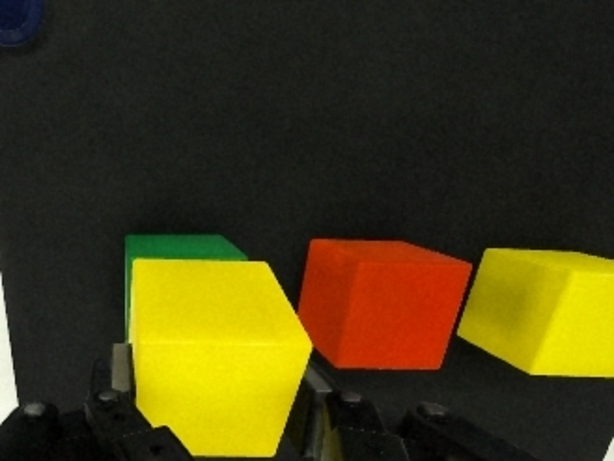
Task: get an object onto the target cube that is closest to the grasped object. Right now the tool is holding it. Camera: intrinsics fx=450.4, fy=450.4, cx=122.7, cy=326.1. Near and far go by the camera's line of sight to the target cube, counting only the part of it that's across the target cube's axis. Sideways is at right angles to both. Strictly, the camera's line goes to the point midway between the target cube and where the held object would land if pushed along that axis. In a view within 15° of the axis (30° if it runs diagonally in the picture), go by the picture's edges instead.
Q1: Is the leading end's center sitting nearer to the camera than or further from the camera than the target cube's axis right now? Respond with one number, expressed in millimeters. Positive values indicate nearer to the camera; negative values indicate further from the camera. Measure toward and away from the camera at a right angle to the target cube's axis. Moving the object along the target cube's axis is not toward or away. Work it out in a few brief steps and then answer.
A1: Leading end at [192, 314], target cube at [185, 313]
Gap along the axis ≈ 13.6 mm
Pushed straight on, it lands at [187, 303]
Its miss has a component of 8.3 px nearer to the camera
Scale that way ≈ 2.19 px/mm
Offset = 8.3 / 2.19 = 3.8 mm
Final answer: 3.8
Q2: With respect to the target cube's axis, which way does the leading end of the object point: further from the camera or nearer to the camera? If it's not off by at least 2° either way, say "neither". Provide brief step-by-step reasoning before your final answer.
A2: Leading end at [192, 314]
30 mm back along its center line: [204, 364]
If it were straight, that would be at [207, 345]
The difference has a component of 17.3 px further from the camera
At about 2.64 px/mm, that's 17.3 / 2.64 = 6.6 mm
Its back end leans asin(6.6 / 30) = 13° that way, so its leading end points nearer to the camera
Final answer: nearer
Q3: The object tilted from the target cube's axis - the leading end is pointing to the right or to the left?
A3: right
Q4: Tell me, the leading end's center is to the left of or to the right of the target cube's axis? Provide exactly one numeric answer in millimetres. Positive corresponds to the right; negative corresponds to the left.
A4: 2.3
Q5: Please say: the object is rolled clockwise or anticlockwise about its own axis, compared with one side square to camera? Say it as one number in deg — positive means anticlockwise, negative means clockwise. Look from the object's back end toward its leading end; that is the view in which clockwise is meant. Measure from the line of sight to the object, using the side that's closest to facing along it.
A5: -18
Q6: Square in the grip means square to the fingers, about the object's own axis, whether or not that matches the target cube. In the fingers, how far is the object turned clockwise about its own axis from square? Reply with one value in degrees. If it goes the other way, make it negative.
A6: 1
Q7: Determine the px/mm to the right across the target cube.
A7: 2.4
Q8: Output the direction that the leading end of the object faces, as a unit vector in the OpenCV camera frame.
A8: [-0.01, -0.59, 0.81]
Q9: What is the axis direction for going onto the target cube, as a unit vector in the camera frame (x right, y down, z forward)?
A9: [-0.02, -0.37, 0.93]
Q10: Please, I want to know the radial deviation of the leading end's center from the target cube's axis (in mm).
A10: 4.4
